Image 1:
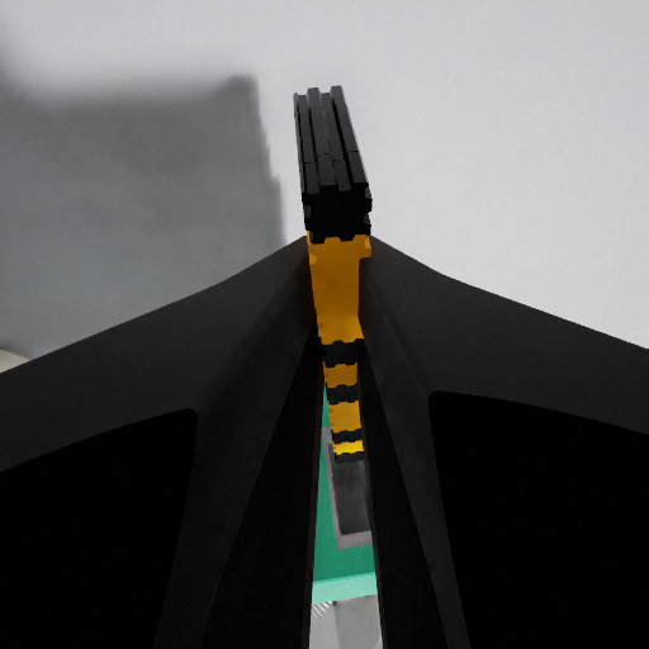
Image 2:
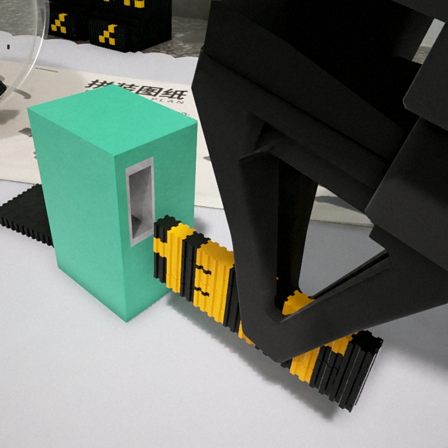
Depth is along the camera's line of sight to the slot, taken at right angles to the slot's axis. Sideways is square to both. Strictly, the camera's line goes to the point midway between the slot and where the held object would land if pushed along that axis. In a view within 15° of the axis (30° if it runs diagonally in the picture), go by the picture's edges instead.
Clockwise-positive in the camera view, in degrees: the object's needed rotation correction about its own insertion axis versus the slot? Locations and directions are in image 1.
-2°
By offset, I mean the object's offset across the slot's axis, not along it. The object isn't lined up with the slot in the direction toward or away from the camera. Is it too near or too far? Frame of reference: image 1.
Too far
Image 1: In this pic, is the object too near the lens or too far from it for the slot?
Too far
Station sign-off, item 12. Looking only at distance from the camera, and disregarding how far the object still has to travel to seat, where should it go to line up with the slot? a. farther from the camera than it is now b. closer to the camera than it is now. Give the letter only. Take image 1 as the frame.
b
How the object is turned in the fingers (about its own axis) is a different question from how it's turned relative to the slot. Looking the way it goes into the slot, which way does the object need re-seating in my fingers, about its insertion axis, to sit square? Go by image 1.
Clockwise
